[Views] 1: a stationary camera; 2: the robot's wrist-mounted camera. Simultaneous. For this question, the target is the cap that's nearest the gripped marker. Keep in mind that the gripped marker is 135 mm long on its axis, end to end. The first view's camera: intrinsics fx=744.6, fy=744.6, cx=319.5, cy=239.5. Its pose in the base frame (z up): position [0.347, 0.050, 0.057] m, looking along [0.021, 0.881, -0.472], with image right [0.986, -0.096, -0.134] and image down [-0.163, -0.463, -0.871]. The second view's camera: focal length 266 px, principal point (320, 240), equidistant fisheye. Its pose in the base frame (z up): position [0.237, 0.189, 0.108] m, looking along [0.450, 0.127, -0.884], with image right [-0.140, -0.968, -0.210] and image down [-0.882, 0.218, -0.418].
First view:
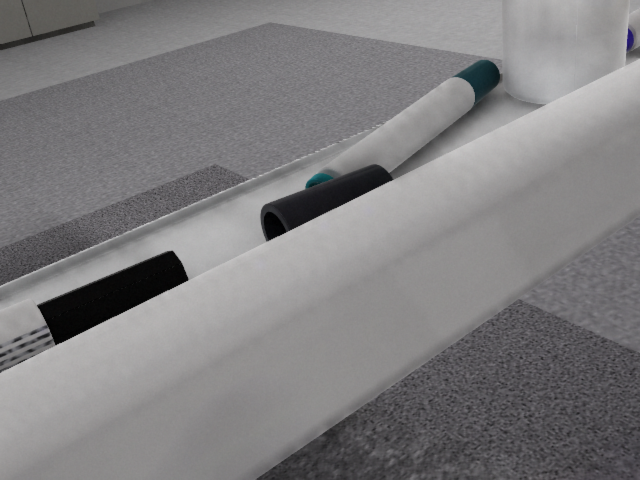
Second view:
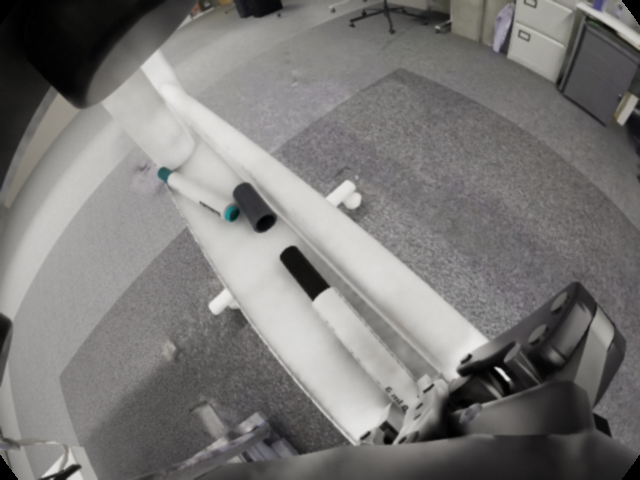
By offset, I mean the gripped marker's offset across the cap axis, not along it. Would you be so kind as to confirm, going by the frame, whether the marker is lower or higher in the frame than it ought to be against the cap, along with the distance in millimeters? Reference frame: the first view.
Higher, 1 mm

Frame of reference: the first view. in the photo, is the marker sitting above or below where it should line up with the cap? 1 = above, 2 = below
1
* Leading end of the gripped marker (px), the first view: (178, 271)
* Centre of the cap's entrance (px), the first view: (278, 234)
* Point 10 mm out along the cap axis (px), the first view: (249, 247)
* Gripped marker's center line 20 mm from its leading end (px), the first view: (111, 300)
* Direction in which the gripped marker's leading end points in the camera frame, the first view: [0.81, -0.37, 0.46]
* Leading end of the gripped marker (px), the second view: (288, 253)
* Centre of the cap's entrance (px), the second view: (265, 222)
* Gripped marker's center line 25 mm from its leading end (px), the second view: (310, 280)
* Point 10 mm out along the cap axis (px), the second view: (271, 231)
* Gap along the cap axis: 33 mm
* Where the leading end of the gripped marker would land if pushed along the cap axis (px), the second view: (264, 221)
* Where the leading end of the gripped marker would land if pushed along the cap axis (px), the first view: (277, 230)
